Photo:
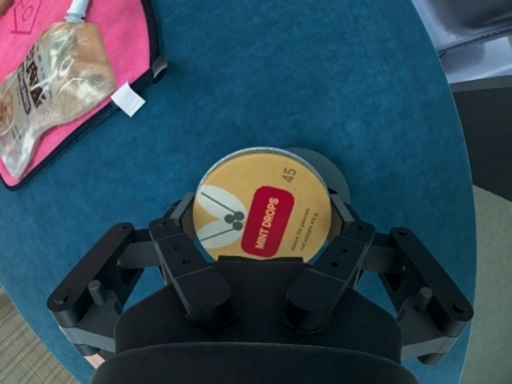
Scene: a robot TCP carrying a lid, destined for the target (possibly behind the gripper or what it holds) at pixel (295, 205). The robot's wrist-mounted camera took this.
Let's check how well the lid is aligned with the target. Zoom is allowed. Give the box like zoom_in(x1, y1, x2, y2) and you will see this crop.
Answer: zoom_in(140, 70, 390, 320)
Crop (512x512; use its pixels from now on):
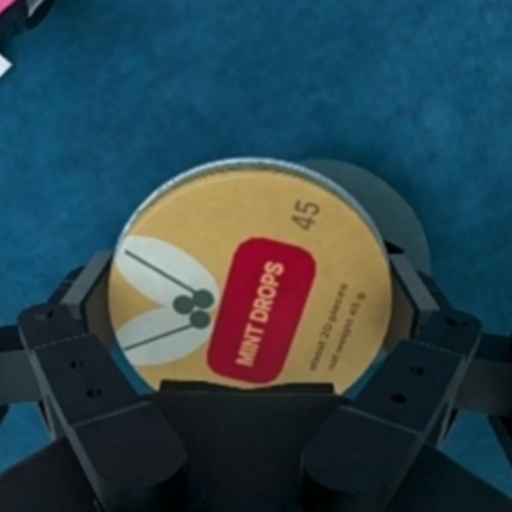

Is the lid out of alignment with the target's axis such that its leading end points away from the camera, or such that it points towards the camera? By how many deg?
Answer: Towards, 5 degrees

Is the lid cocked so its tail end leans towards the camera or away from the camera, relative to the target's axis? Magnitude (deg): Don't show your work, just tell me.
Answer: Away, 5 degrees

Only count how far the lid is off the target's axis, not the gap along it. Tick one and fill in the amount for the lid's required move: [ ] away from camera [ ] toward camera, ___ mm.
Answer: Away from camera, 1.9 mm

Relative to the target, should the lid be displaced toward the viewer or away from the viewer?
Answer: Away from the viewer

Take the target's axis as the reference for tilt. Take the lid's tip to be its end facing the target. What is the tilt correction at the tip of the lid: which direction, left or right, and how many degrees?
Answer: Right, 4°

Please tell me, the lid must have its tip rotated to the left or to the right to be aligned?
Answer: To the right.

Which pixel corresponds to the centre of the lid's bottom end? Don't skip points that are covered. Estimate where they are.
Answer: [250, 298]

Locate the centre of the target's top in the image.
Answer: [318, 278]

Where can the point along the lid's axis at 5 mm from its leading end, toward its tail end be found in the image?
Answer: [249, 306]

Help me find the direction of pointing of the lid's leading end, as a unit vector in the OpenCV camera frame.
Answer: [0.03, -0.36, 0.93]

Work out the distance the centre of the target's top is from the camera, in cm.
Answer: 16.7 cm

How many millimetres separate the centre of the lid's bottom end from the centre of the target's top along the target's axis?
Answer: 25.0 mm

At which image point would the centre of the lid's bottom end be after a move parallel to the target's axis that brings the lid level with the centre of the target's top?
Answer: [256, 270]

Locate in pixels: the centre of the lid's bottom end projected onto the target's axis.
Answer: [321, 307]

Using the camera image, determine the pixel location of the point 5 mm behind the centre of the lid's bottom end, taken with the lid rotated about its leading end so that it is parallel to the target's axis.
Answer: [248, 304]
